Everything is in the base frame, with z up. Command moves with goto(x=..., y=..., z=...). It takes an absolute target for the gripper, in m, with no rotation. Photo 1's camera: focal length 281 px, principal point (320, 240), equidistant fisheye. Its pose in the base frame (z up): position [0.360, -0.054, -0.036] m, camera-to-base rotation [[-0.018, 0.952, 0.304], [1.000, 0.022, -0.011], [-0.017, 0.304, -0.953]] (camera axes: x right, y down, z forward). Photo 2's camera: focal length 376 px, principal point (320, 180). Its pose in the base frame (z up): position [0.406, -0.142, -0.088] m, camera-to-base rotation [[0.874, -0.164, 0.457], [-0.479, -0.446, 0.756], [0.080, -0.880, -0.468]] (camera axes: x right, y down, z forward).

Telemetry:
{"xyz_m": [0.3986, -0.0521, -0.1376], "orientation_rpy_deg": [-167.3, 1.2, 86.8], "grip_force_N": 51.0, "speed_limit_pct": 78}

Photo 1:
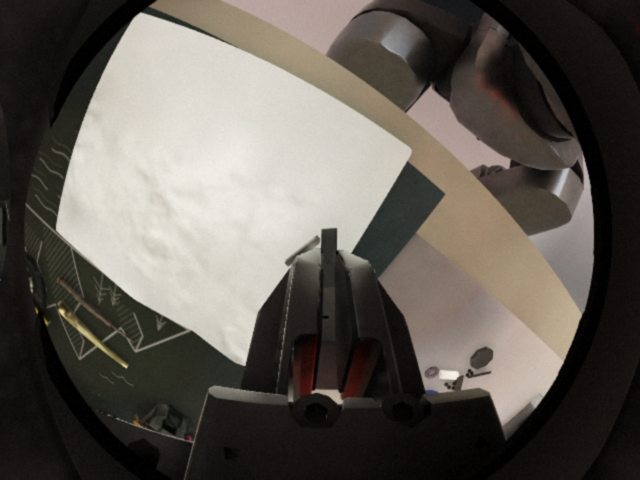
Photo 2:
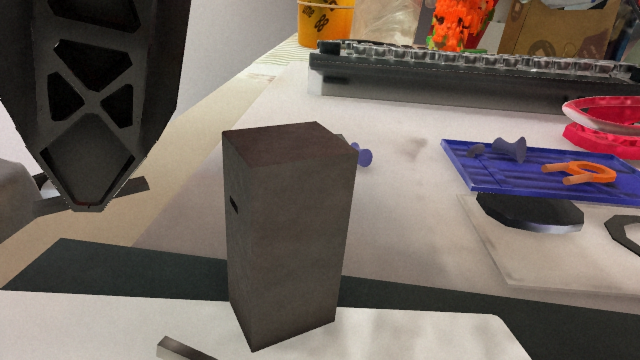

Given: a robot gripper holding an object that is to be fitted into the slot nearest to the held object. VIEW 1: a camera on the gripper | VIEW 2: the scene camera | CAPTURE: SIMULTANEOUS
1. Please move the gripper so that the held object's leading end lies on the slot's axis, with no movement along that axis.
goto(x=0.3986, y=-0.0547, z=-0.1470)

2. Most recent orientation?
[-167.3, 1.2, 86.8]

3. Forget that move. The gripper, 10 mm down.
goto(x=0.3986, y=-0.0521, z=-0.1476)
